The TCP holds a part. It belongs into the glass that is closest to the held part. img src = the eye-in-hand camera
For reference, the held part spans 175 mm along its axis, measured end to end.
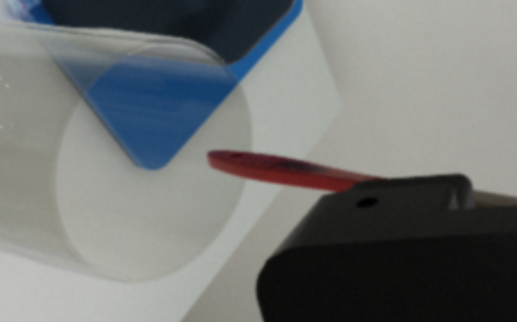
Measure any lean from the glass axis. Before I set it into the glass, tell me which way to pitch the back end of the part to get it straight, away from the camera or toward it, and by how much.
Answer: Away from the camera by 14°

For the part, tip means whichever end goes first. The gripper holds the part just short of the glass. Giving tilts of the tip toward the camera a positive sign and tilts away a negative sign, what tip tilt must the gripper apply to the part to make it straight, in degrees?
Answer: +14°

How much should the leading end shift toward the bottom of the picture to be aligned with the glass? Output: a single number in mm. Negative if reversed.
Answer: +3.8

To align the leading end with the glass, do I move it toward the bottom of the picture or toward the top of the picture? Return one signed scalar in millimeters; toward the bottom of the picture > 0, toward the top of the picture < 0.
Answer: +3.8

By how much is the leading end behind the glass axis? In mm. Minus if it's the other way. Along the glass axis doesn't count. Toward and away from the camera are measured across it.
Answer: +12.6

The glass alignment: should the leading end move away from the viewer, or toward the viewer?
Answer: toward

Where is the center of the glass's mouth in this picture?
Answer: (169, 161)

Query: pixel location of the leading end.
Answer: (209, 157)

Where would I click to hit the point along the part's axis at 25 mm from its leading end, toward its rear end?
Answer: (257, 166)

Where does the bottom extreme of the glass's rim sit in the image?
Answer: (138, 278)

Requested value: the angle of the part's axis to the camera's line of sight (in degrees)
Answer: 36

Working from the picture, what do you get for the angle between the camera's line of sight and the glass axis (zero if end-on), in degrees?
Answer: 48

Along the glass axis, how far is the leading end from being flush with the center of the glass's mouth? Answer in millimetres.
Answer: 4.7 mm

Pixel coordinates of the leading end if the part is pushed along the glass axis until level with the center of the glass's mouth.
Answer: (198, 155)
